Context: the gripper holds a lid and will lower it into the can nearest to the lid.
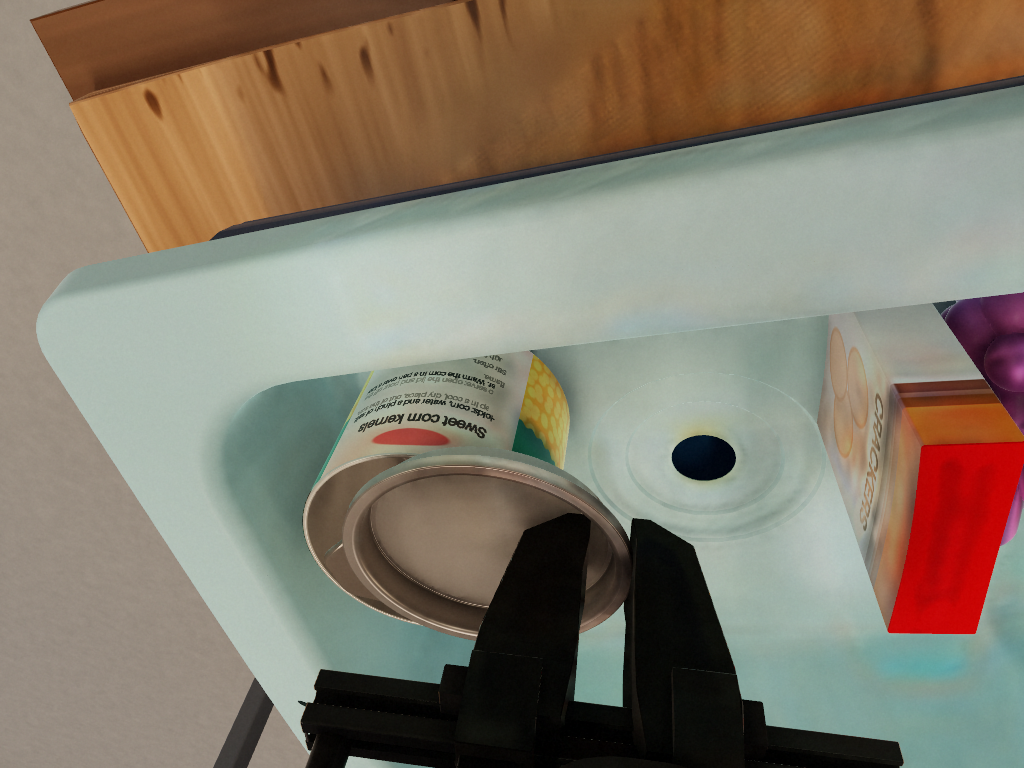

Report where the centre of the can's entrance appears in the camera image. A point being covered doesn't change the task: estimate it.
[424, 549]
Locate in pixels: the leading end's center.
[491, 532]
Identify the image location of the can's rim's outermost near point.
[444, 463]
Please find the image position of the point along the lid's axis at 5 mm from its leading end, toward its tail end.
[487, 550]
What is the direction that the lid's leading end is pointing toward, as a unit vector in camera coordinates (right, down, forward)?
[0.13, -0.65, 0.75]
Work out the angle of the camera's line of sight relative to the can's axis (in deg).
50
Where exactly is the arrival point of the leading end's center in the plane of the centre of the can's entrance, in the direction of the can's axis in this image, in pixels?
[494, 516]
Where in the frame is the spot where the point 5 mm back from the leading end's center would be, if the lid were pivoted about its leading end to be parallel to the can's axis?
[487, 549]
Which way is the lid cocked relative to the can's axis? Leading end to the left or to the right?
Left
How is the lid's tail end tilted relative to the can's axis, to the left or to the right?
Right
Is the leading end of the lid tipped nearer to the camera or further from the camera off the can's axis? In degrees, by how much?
5 degrees nearer
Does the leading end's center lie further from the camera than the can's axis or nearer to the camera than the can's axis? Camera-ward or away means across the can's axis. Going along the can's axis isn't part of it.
Nearer
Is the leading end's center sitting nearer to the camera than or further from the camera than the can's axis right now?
Nearer
